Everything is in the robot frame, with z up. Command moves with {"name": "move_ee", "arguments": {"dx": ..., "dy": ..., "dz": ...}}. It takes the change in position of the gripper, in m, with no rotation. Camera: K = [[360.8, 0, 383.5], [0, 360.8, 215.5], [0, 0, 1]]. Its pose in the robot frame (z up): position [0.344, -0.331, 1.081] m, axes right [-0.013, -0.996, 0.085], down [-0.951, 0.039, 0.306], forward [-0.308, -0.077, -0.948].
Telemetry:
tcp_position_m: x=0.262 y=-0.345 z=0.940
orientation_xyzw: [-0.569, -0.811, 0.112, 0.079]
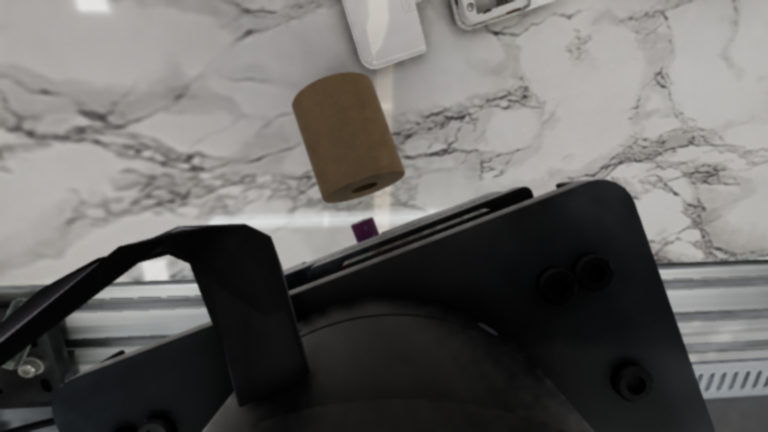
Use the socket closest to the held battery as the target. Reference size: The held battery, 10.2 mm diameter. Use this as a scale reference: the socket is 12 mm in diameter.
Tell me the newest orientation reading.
[-0.569, -0.811, 0.112, 0.079]
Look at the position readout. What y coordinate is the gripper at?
-0.345
